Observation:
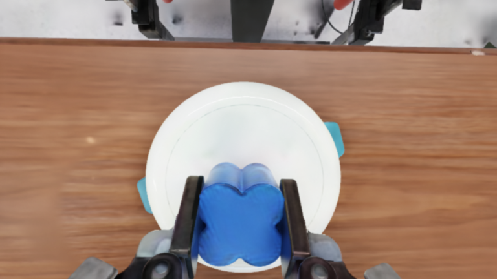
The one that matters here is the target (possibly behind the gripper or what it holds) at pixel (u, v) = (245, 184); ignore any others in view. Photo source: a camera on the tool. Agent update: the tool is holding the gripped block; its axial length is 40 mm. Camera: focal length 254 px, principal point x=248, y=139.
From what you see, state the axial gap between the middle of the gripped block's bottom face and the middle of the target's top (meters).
0.003
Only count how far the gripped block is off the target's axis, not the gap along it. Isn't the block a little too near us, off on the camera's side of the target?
No
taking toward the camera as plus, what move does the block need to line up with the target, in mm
+4 mm
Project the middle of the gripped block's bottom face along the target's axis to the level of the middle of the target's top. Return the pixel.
x=240, y=192
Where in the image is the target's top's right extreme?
x=337, y=173
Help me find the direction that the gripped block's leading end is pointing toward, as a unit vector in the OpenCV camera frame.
[-0.04, -0.13, 0.99]
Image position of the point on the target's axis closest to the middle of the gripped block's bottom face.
x=245, y=185
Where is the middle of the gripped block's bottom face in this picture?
x=240, y=193
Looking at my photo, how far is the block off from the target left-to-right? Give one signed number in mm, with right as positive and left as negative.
-3 mm
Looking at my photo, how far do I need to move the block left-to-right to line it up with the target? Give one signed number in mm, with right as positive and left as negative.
+3 mm
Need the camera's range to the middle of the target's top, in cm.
15.1 cm
